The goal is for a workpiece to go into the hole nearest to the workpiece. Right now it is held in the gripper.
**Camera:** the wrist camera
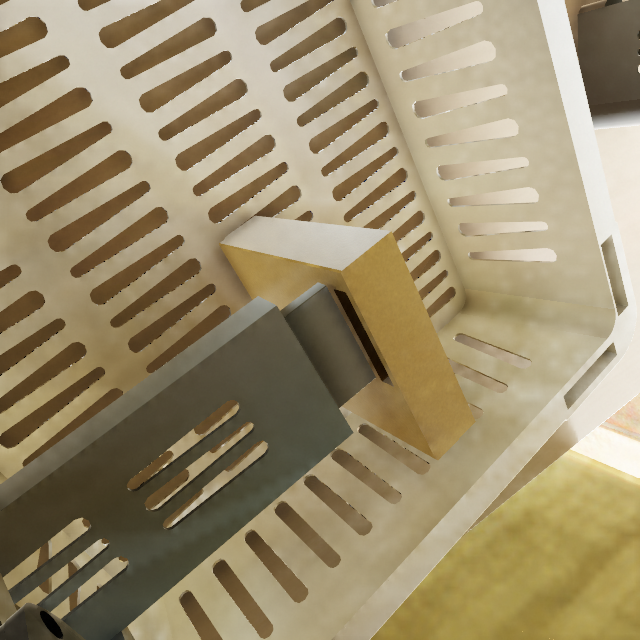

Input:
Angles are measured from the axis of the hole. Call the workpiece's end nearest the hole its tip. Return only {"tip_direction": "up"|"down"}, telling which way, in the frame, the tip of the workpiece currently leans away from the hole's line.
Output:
{"tip_direction": "down"}
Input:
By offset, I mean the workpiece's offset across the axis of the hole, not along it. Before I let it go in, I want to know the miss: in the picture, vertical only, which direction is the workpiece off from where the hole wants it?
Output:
Up
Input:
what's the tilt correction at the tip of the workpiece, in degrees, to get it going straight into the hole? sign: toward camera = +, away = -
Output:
-4°
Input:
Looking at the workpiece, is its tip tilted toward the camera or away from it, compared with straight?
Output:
toward
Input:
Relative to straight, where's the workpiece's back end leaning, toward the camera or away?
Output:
It's leaning away from the camera.
